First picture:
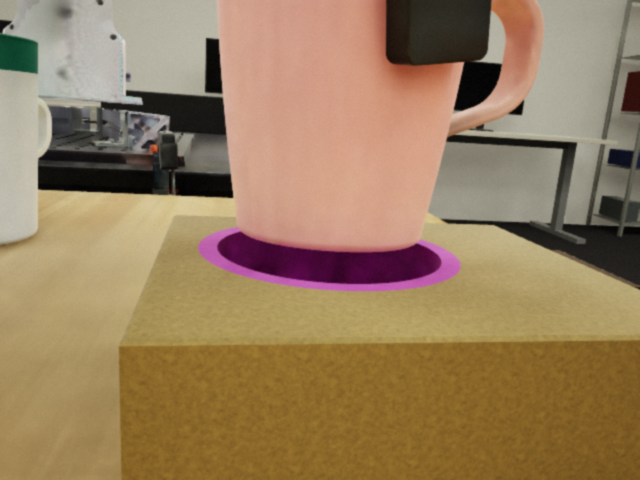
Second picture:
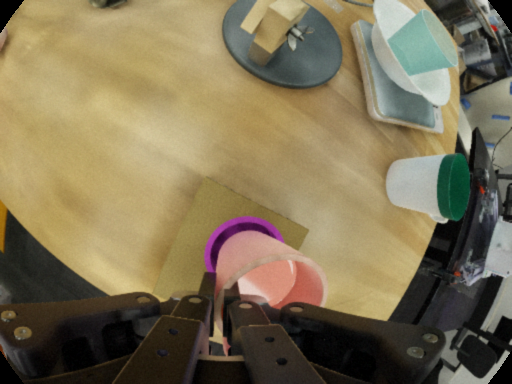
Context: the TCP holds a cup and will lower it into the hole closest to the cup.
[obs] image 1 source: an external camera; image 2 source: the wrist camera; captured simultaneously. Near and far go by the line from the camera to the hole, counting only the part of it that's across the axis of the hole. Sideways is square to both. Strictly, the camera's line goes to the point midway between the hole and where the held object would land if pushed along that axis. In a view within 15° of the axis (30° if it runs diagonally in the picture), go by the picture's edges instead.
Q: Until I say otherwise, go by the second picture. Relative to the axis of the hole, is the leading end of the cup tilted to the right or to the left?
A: Left

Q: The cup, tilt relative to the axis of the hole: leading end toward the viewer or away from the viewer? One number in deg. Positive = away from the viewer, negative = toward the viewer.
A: -3
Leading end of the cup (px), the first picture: [328, 235]
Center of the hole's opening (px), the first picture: [329, 249]
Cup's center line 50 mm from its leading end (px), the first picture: [342, 34]
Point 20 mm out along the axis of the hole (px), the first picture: [334, 173]
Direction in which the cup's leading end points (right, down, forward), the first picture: [-0.07, 0.98, 0.17]
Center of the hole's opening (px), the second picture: [246, 256]
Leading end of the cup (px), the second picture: [247, 258]
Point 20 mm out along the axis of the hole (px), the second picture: [251, 267]
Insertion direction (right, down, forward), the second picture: [-0.22, -0.08, 0.97]
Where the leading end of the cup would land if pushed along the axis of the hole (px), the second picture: [246, 256]
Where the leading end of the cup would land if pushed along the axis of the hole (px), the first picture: [327, 249]

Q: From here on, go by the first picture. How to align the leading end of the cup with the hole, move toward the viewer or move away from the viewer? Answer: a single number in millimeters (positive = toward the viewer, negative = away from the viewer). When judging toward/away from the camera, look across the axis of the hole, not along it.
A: 0
